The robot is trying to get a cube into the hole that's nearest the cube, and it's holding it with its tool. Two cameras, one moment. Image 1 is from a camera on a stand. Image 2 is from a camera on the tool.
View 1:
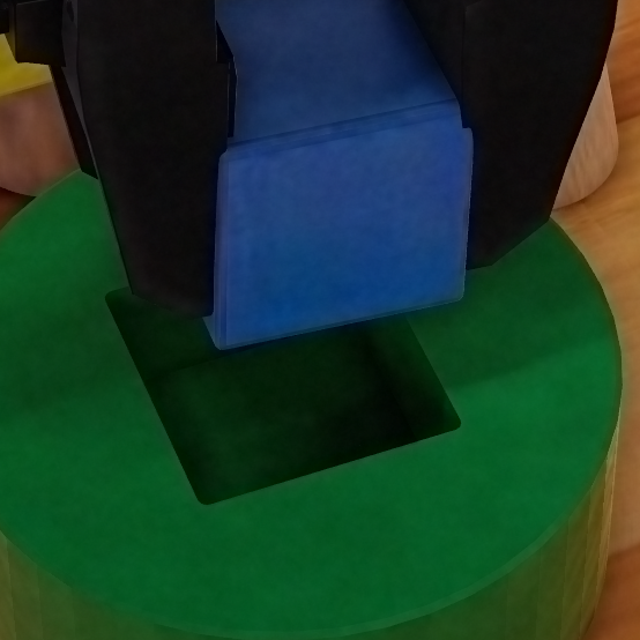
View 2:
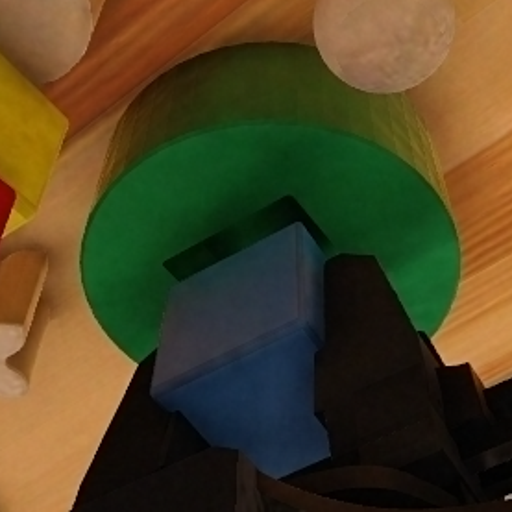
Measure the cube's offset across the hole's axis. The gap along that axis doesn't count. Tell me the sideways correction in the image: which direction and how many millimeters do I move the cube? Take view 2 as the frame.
Left, 1 mm
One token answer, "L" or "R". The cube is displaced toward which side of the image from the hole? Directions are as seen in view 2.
R
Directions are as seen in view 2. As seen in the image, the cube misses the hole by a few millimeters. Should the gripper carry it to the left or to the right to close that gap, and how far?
To the left, 1 mm
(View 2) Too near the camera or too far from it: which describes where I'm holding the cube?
Too near the camera.
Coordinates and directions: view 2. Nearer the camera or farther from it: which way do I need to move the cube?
Farther from it.
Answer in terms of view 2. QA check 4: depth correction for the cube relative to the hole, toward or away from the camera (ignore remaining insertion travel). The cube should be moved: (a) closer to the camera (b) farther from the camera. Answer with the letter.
b
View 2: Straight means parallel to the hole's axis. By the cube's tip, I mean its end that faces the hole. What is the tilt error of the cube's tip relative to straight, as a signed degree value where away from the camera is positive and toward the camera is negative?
+6°
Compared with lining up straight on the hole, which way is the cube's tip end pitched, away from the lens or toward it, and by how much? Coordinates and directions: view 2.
Away from the lens, 6°
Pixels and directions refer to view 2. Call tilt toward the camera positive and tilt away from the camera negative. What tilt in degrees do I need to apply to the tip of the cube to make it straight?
+6°
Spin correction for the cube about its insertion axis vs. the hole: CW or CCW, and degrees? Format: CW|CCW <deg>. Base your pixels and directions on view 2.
CCW 3
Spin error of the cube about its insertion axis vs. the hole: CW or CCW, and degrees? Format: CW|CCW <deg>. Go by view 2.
CW 3
